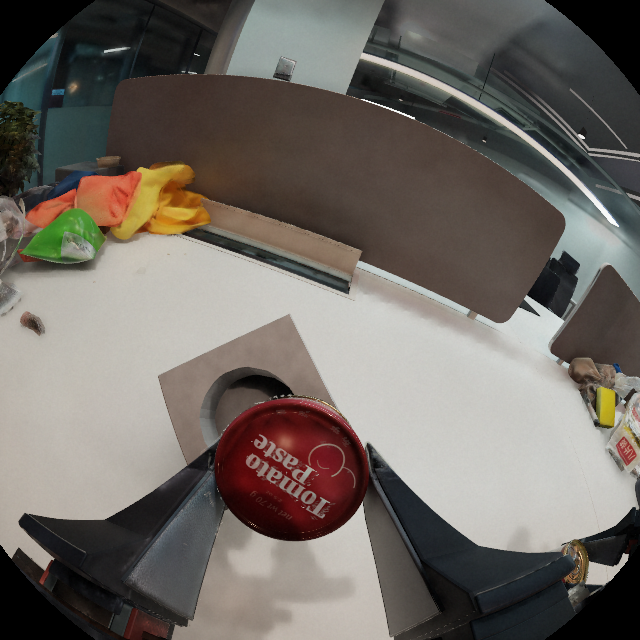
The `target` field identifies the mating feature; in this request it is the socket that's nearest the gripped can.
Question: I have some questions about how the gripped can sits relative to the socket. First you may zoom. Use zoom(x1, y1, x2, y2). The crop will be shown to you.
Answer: zoom(160, 260, 510, 610)
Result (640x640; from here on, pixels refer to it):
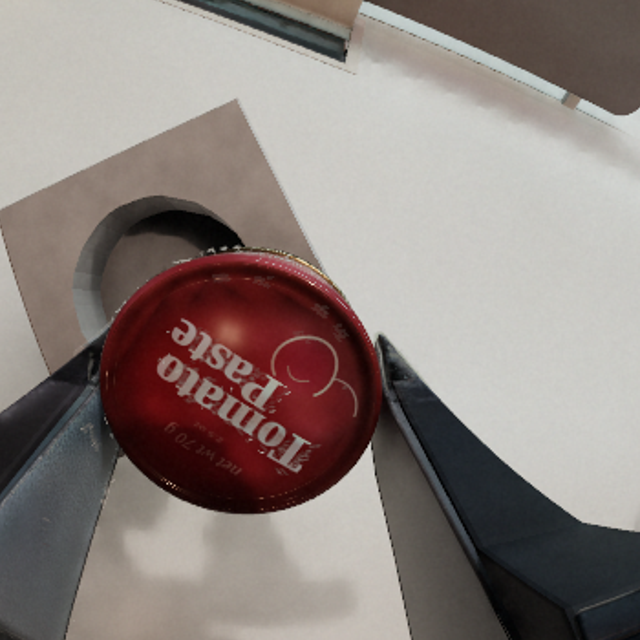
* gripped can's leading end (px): (252, 352)
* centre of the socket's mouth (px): (162, 291)
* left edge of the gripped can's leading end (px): (147, 346)
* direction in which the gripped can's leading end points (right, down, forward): [0.00, 0.27, 0.96]
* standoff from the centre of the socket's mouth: 15 mm
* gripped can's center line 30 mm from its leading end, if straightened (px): (240, 368)
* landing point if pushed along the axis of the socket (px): (257, 346)
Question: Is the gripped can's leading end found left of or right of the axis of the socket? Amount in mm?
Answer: right, 28 mm
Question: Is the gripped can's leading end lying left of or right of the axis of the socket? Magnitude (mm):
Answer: right, 28 mm
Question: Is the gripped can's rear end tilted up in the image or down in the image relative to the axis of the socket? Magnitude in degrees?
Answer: down, 6°
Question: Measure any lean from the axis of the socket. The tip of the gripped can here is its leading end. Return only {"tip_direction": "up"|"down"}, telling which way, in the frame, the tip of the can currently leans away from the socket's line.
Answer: {"tip_direction": "up"}
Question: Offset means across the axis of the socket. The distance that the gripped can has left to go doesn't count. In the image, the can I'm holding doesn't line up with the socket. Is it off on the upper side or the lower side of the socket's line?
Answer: lower
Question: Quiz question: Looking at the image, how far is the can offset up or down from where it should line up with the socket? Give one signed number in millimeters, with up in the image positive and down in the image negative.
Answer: -15 mm
